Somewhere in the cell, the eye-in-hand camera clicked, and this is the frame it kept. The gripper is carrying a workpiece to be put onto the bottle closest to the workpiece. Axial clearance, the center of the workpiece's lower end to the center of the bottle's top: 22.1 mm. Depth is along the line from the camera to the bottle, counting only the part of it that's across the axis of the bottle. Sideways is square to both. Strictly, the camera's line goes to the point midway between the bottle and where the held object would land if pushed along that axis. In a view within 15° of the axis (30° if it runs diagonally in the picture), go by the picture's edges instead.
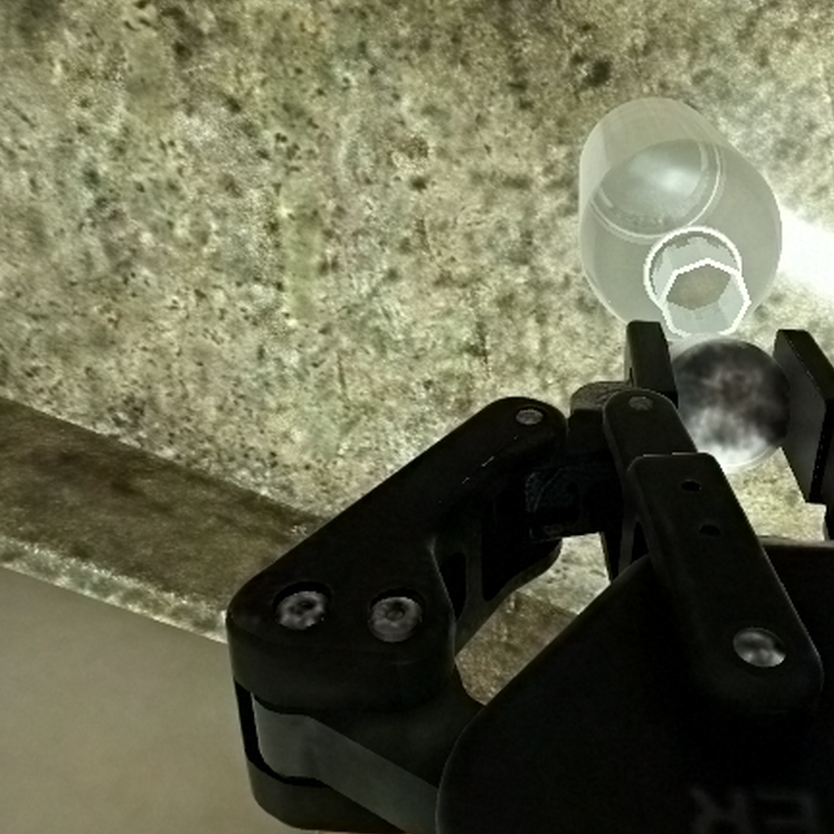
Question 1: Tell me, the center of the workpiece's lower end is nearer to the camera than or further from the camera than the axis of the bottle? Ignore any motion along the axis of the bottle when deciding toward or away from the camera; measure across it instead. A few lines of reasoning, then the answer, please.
Leading end at (707, 393), bottle at (704, 302)
Gap along the axis ≈ 22.1 mm
Pushed straight on, it lands at (695, 353)
Its miss has a component of 45.5 px further from the camera
Scale that way ≈ 3.55 px/mm
Offset = 45.5 / 3.55 = 12.8 mm
So: further
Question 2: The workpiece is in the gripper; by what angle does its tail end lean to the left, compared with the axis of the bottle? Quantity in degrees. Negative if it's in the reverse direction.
-8
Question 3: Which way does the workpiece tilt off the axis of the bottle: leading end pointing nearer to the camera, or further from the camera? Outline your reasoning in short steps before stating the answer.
Leading end at (707, 393)
20 mm back along its center line: (724, 406)
If it were straight, that would be at (722, 439)
The difference has a component of 27.3 px nearer to the camera
At about 4.18 px/mm, that's 27.3 / 4.18 = 6.5 mm
Its tail end leans asin(6.5 / 20) = 19° that way, so its leading end points further from the camera
So: further
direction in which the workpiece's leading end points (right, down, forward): [0.00, -0.01, 1.00]
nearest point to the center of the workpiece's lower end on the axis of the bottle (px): (718, 337)
